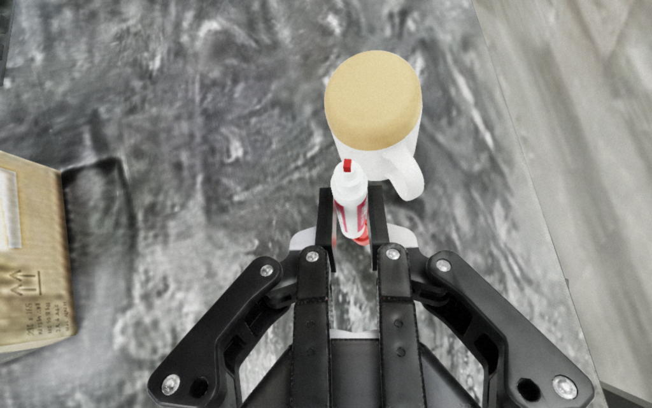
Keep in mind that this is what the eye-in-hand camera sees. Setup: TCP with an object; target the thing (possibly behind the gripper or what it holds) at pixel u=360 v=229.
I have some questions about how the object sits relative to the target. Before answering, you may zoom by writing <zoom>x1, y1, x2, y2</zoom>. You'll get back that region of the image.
<zoom>300, 180, 400, 280</zoom>
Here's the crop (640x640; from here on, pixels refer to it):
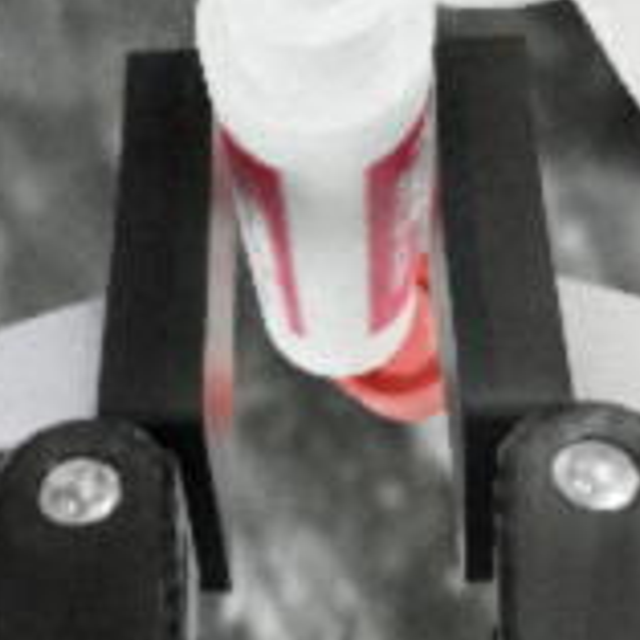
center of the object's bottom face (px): [338, 304]
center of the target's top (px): [390, 317]
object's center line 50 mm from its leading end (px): [328, 183]
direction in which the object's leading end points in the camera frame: [0.10, 0.29, 0.95]
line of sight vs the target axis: 10.7°
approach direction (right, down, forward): [0.19, 0.24, 0.95]
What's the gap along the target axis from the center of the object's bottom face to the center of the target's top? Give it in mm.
Unclear when looking along the axis: roughly 0 to 5 mm. A side view would help.
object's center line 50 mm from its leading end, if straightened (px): [276, 209]
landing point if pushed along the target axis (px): [339, 306]
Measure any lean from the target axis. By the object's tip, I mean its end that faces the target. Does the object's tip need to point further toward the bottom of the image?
No
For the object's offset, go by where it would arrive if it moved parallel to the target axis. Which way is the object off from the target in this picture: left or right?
left
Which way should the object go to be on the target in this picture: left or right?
right
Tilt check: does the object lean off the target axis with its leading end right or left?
left
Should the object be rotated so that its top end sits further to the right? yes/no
no
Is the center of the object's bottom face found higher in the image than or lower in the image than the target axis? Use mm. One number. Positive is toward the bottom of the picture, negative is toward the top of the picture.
-1.5
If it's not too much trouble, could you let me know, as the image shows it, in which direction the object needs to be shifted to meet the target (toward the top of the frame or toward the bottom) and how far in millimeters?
Toward the bottom of the frame, 1.5 mm
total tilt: 6.1°
